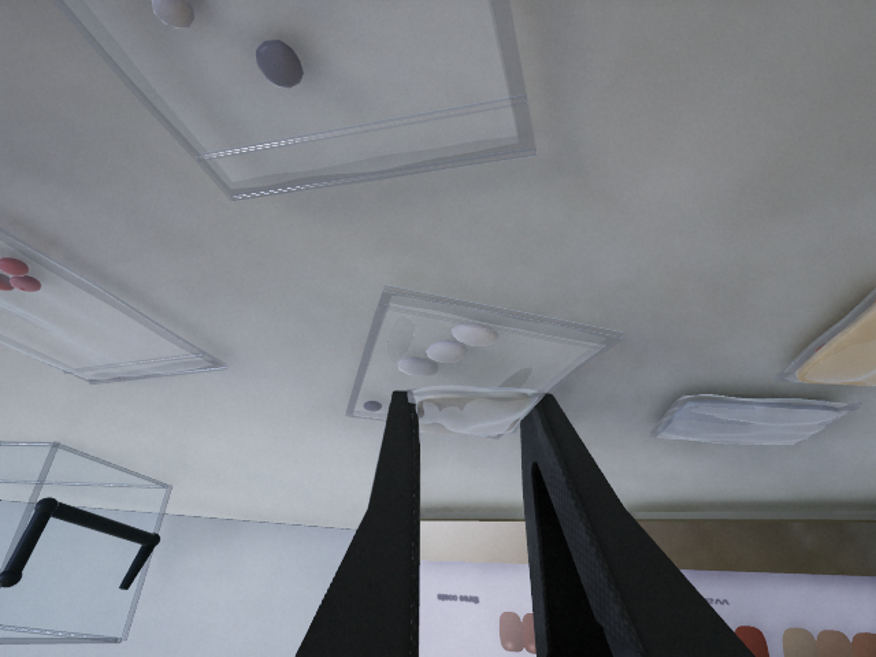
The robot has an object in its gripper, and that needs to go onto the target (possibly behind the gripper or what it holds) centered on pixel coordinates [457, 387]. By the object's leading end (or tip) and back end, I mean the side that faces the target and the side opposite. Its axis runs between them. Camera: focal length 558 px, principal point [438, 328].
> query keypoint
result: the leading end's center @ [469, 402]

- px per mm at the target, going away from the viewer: 1.6
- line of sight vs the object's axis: 76.6 degrees
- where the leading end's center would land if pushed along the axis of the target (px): [470, 387]
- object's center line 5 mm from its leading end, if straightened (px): [468, 422]
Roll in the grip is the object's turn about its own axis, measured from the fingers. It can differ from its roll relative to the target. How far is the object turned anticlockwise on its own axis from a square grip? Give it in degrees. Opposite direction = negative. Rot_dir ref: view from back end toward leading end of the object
5.1
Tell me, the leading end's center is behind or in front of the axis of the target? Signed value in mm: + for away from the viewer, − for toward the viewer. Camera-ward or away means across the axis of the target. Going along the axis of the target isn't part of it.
-0.3
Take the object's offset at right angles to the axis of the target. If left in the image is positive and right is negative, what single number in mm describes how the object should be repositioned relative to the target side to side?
+3.2 mm
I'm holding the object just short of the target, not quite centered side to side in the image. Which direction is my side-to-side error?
Rightward.
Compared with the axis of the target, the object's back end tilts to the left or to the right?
right
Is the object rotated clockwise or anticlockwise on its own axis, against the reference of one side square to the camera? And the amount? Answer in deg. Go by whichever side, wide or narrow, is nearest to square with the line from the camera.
4.1 degrees clockwise
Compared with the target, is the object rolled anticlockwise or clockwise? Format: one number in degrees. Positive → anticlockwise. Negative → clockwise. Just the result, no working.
12.4
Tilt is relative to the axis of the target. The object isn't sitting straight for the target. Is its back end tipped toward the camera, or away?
Away
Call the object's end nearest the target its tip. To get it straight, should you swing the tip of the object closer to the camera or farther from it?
farther
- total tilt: 8.6 degrees
